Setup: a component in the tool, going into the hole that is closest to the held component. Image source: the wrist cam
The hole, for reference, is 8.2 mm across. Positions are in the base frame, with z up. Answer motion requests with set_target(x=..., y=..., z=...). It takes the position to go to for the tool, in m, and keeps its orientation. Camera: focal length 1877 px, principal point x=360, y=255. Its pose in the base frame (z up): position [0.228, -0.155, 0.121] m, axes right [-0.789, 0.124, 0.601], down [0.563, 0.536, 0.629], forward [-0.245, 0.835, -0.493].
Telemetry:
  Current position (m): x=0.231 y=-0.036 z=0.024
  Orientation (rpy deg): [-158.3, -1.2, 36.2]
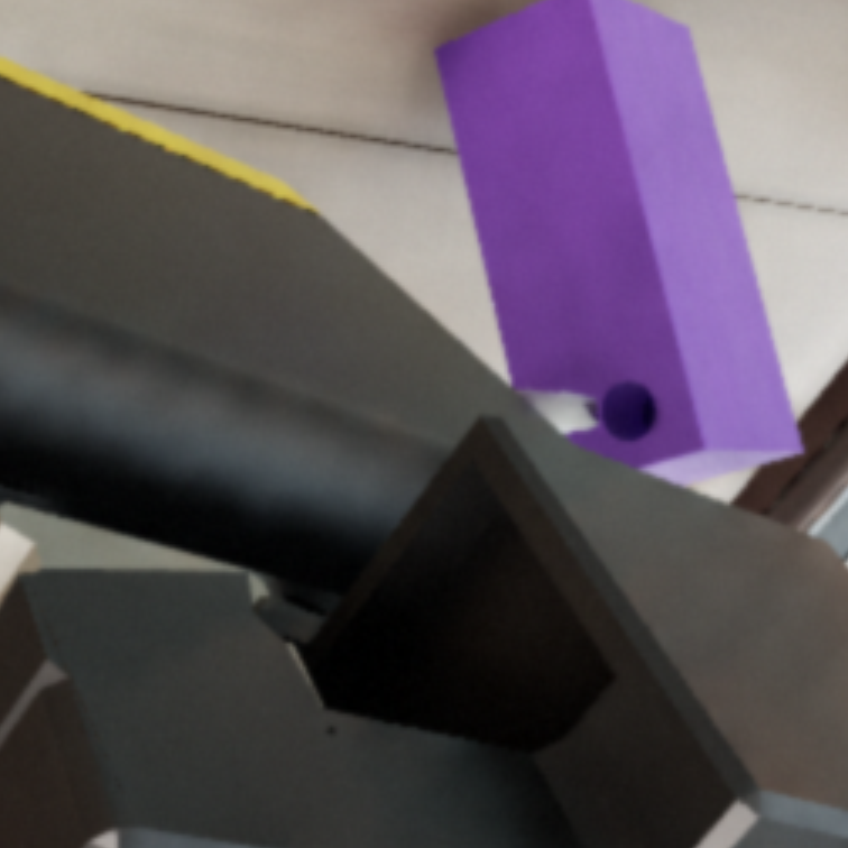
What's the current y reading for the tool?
-0.036 m
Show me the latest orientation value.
[-158.3, -1.2, 36.2]
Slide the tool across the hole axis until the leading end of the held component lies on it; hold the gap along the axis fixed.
set_target(x=0.230, y=-0.037, z=0.025)
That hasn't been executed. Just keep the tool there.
set_target(x=0.231, y=-0.036, z=0.024)
